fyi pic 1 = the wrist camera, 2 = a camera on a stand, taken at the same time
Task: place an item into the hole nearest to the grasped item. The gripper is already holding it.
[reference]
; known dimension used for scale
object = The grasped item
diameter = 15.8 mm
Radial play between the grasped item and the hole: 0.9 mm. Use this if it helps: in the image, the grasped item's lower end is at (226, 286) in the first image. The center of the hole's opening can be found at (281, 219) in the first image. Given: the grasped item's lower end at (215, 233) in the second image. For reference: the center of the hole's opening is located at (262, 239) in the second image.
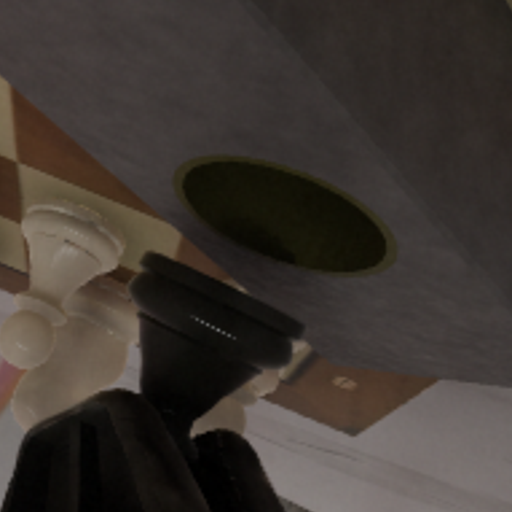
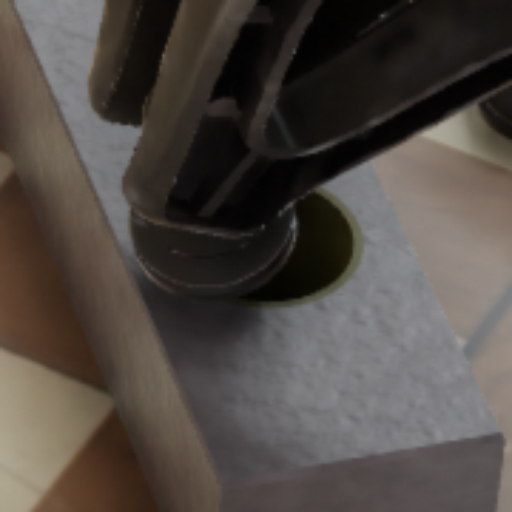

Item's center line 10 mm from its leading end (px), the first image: (176, 389)
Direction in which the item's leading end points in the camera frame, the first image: [0.43, -0.90, -0.09]
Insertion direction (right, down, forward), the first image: [0.40, -0.89, 0.22]
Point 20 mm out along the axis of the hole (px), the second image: (277, 83)
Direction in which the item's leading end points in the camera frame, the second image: [0.11, 0.54, 0.83]
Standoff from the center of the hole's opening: 4.9 mm
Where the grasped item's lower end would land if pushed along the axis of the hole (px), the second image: (212, 271)
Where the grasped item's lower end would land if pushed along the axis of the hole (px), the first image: (246, 238)
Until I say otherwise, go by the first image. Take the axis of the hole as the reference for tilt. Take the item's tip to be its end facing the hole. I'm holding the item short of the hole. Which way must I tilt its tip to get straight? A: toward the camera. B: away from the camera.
B
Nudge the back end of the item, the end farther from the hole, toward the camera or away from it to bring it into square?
Toward the camera
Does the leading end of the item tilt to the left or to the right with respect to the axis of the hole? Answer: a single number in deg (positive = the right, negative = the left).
3.8
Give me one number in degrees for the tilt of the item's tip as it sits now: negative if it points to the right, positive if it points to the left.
-3.8°
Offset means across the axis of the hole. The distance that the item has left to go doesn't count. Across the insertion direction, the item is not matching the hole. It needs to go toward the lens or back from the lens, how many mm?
Toward the lens, 6.5 mm.
